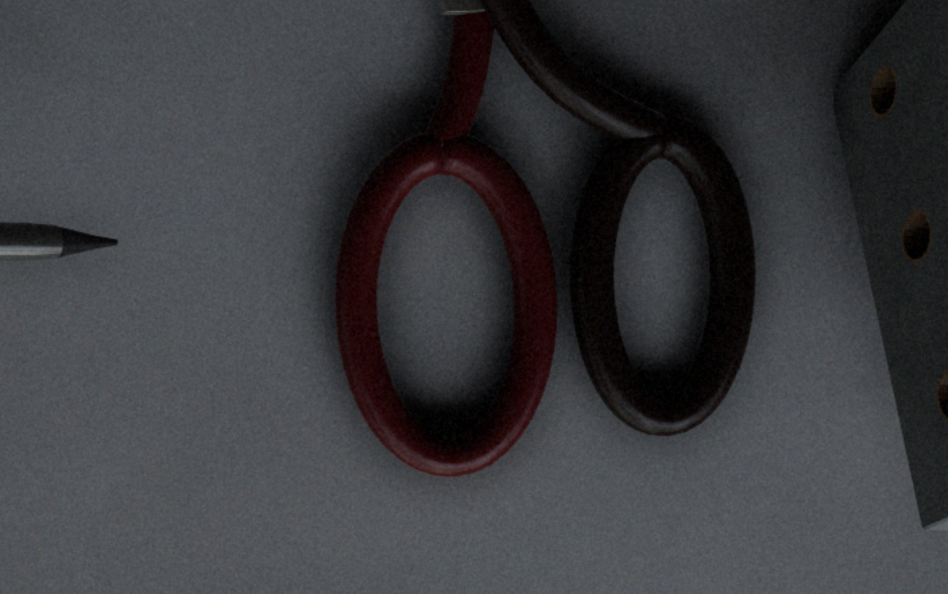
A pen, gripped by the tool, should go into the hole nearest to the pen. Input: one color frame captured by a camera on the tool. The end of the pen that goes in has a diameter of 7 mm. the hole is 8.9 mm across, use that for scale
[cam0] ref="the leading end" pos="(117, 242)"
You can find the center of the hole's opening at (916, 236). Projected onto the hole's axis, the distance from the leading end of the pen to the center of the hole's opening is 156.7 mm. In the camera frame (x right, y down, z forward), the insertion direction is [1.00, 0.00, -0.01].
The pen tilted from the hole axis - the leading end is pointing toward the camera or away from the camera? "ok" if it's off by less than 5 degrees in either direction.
Away

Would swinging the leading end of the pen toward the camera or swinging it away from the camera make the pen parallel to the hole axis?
Toward

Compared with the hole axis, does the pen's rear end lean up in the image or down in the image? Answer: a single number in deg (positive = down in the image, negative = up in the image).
-1

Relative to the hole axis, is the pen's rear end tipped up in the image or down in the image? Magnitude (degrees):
Up, 1 degree

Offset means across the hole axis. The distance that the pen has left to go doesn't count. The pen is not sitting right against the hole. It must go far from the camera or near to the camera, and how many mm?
Near to the camera, by 3.4 mm.

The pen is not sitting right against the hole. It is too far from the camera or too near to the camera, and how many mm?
Too far from the camera, by 3.4 mm.

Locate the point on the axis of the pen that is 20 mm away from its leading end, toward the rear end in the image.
(26, 242)

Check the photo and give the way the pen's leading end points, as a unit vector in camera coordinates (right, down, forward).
[0.83, -0.06, 0.56]

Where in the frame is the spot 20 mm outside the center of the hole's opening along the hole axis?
(813, 237)

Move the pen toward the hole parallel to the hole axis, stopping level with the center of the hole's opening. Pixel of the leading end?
(906, 237)

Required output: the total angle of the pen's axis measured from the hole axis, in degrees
35 degrees
